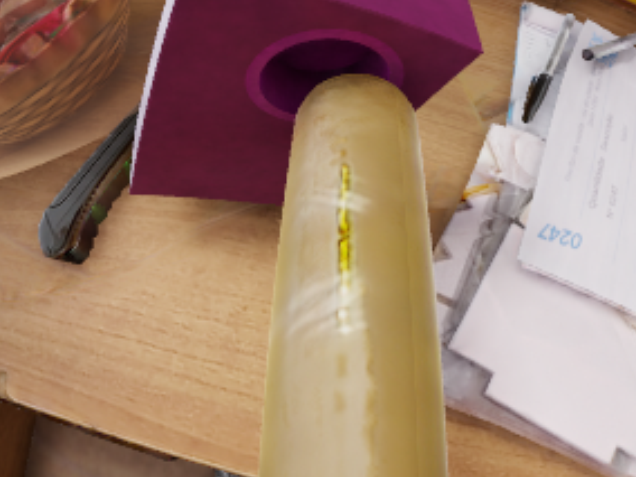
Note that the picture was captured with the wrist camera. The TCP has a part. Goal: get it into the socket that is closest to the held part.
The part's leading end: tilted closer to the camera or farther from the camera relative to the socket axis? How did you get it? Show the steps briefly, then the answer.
If it were straight, the part would be seen about 56° from end-on
It's seen about 37° from end-on
Its back end leans 56 - 37 = 19° closer to the camera, so its leading end points farther from the camera
Final answer: farther

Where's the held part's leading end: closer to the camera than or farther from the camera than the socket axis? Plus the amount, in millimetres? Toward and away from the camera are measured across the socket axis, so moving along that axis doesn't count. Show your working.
Leading end at [356, 119], socket at [324, 81]
Gap along the axis ≈ 9.0 mm
Pushed straight in, it lands at [354, 100]
Its miss has a component of 21.0 px farther from the camera
Scale that way ≈ 1.63 px/mm
Offset = 21.0 / 1.63 = 12.9 mm
Final answer: 12.9 mm farther

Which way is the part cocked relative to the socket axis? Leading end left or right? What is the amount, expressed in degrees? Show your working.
Leading end at [356, 119]
50 mm back along its center line: [355, 219]
If it were straight, that would be at [368, 246]
The difference has a component of 11.9 px left
At about 3.23 px/mm, that's 11.9 / 3.23 = 3.7 mm
Its back end leans asin(3.7 / 50) = 4° that way, so its leading end points right
Final answer: 4° right

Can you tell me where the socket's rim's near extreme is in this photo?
[319, 39]

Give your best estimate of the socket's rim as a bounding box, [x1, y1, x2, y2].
[258, 38, 390, 117]

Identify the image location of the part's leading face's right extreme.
[412, 118]

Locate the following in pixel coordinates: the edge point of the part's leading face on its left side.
[300, 122]

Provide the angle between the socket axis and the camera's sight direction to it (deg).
51
